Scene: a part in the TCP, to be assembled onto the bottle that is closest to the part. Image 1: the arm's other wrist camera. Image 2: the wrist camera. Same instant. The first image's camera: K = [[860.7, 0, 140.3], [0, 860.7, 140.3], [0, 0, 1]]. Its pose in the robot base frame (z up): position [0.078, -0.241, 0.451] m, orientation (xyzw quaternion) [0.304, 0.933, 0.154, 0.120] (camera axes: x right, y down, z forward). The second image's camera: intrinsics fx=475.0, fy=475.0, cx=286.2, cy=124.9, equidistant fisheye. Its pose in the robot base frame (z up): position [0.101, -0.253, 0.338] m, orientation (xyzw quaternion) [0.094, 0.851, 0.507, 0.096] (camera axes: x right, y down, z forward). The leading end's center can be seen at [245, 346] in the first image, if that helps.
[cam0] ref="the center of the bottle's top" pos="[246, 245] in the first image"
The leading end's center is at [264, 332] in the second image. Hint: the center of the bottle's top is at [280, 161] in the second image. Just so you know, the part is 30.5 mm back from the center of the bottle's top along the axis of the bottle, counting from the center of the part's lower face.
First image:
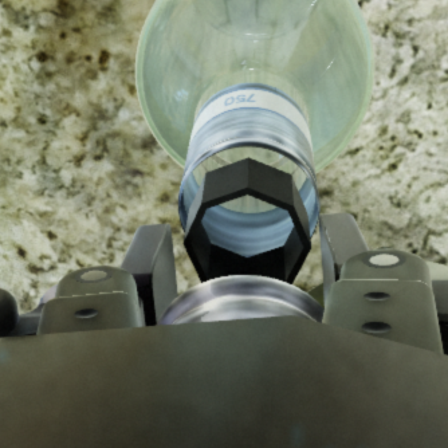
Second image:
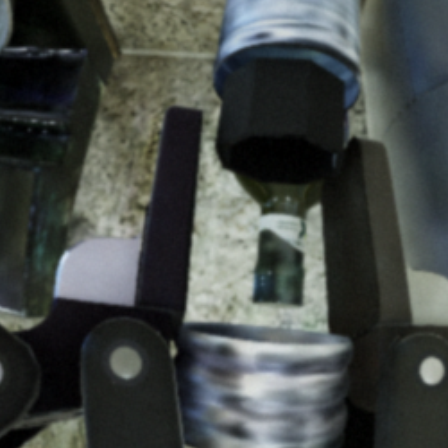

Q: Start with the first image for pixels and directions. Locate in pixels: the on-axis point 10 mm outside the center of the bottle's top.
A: [246, 271]
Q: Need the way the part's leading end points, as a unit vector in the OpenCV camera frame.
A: [0.09, -0.48, 0.87]
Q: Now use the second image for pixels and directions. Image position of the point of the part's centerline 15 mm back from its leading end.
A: [256, 417]
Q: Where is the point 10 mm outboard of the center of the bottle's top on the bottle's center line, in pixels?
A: [276, 214]
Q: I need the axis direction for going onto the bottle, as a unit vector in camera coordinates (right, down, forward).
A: [0.07, -0.88, 0.47]
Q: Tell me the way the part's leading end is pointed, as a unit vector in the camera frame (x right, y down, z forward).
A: [0.09, -0.94, 0.34]
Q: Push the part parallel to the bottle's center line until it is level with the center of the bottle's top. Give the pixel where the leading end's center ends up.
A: [278, 165]
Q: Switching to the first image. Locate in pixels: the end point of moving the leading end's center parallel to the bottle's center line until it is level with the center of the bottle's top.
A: [248, 254]
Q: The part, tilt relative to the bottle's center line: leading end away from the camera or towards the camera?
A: towards
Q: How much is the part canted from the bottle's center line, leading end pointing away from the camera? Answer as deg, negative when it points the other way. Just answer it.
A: -8
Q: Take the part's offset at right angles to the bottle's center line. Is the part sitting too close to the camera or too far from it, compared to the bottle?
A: Too far
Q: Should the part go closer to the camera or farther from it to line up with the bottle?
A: Closer
